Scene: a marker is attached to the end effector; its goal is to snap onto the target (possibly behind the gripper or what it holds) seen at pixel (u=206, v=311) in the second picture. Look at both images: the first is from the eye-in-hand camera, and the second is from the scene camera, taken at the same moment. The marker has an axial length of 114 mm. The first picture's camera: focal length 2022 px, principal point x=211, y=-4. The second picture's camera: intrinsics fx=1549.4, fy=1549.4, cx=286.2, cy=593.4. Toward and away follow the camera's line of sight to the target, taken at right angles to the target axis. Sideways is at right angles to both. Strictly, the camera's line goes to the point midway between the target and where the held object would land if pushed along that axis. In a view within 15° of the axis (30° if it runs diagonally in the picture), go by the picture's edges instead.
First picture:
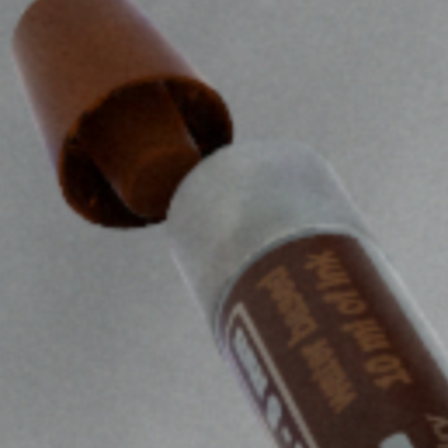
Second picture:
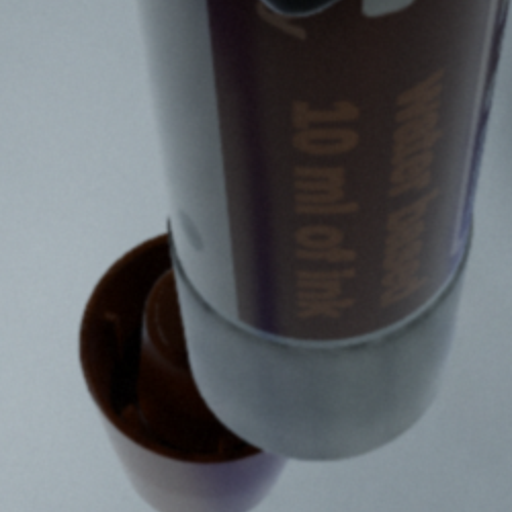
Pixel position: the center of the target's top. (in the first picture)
x=166, y=185
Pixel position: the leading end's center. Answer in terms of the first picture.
x=252, y=212
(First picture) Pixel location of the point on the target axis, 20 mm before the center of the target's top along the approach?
x=244, y=312
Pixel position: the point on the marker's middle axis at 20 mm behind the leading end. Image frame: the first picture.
x=319, y=331
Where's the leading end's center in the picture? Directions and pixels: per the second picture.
x=319, y=342
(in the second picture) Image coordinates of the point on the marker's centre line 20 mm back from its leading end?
x=320, y=177
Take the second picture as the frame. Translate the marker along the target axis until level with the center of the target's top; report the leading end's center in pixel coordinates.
x=315, y=360
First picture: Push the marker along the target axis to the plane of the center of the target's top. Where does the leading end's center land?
x=240, y=194
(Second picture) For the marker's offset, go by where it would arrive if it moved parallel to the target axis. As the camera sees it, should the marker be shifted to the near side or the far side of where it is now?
the far side
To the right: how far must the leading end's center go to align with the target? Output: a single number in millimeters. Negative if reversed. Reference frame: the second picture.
-8
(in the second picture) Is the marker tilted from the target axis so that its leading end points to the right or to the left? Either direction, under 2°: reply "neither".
Right
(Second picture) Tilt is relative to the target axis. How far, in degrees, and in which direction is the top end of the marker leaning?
5° to the left
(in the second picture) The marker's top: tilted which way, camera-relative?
Away from the camera.
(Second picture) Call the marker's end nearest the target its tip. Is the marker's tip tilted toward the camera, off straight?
Yes.
